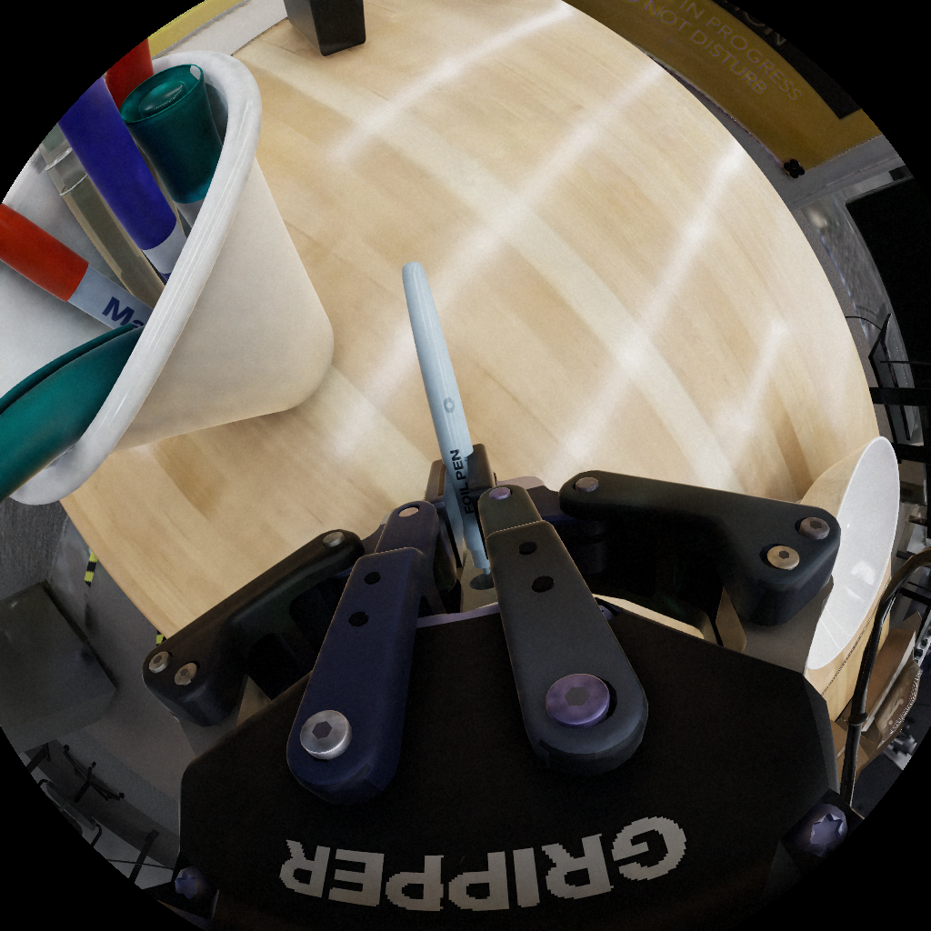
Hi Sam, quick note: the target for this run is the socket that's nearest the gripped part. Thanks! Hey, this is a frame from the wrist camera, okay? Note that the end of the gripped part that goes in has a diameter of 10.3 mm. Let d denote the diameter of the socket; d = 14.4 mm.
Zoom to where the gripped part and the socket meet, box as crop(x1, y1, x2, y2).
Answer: crop(410, 500, 560, 650)
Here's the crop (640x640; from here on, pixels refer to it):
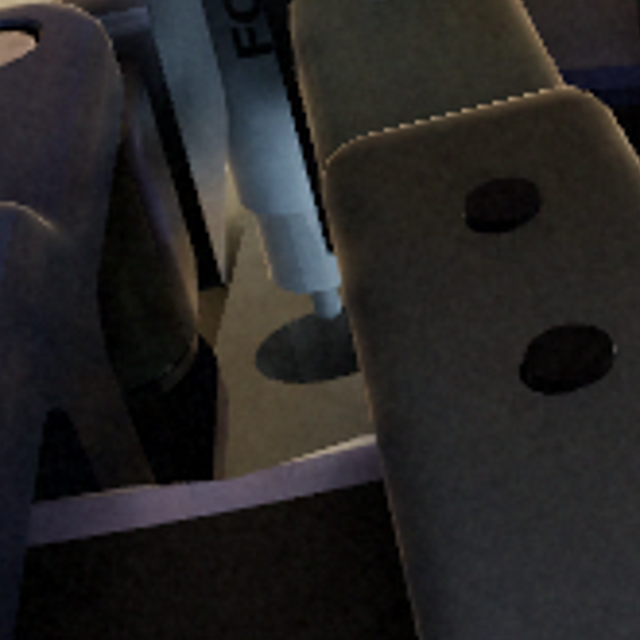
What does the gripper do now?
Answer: Tilt the gripped part's tail end 10.3 degrees away from the viewer, pivoting on its leading end. Shift the gripped part 4 mm away from the viewer. Then slide it straight in.
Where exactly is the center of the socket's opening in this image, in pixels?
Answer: (330, 342)
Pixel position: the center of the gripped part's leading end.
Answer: (329, 316)
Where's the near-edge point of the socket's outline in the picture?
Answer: (339, 378)
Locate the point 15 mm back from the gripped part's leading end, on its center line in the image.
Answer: (295, 178)
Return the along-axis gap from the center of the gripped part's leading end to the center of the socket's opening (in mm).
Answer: 4
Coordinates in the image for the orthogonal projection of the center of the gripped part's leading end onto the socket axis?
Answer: (319, 301)
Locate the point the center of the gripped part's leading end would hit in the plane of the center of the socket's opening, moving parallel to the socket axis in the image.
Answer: (340, 358)
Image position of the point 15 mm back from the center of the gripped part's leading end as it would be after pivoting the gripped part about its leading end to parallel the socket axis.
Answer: (289, 165)
